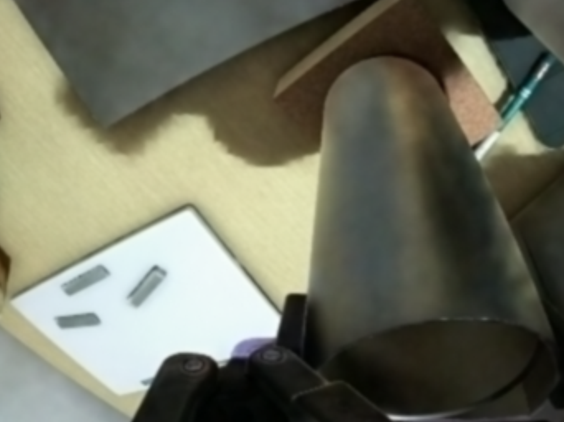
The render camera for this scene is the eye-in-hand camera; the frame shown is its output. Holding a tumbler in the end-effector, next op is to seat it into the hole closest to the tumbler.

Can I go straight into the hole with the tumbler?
No. Move the tumbler 4.9 mm to the right and 7.5 mm further from the camera. Then guide it straight in.
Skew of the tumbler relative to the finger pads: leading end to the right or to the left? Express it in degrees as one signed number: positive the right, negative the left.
-1
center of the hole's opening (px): (392, 107)
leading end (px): (385, 112)
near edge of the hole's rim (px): (380, 53)
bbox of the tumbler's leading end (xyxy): [324, 56, 444, 163]
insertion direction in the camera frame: [0.05, -0.64, 0.76]
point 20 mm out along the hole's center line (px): (395, 120)
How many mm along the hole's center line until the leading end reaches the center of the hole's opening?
Unclear at this size: roughly 0 to 32 mm. A closer look would settle it.
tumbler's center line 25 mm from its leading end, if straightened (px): (388, 130)
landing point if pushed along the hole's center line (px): (382, 98)
